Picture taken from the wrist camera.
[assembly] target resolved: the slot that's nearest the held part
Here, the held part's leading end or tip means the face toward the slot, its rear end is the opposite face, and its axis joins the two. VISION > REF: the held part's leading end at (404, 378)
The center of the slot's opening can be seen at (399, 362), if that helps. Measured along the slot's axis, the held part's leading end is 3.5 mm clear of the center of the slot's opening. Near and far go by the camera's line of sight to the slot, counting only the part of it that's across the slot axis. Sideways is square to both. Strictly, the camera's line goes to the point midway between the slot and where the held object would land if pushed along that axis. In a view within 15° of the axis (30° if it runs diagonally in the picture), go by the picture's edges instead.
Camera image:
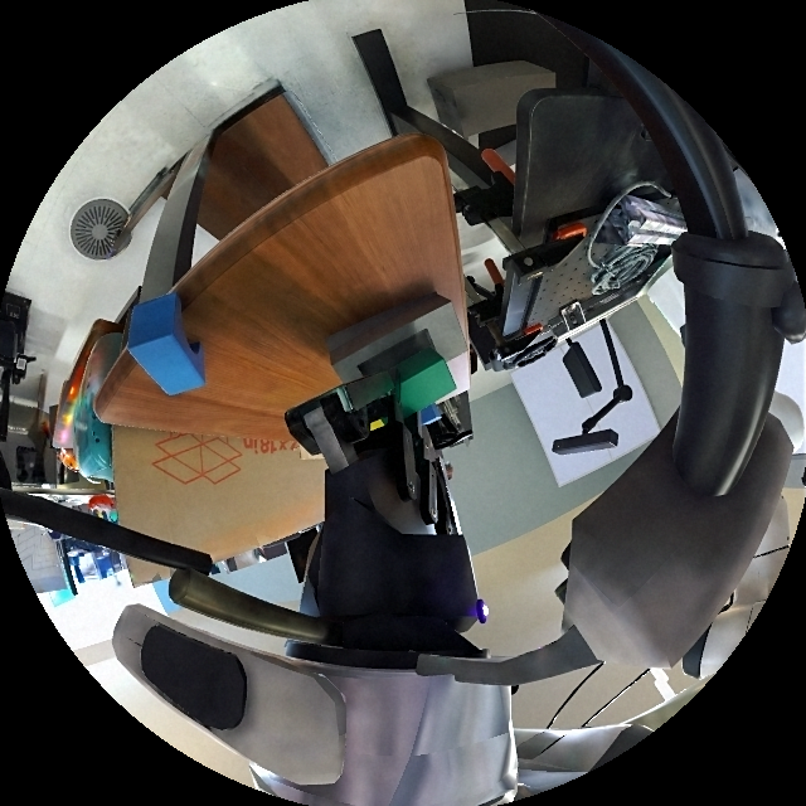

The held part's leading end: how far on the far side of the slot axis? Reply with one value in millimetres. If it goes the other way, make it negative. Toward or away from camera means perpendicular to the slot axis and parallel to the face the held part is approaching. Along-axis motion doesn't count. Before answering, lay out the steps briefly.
Leading end at (404, 378), slot at (399, 362)
Gap along the axis ≈ 3.5 mm
Pushed straight in, it lands at (403, 376)
Its miss has a component of 14.4 px farther from the camera
Scale that way ≈ 1.1 px/mm
Offset = 14.4 / 1.1 = 13.1 mm
Answer: 13.1

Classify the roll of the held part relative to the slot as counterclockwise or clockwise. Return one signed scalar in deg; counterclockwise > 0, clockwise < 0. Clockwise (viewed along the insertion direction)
2
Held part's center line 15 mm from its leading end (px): (409, 386)
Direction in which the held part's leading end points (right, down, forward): [-0.26, -0.47, 0.85]
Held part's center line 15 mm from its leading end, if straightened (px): (410, 387)
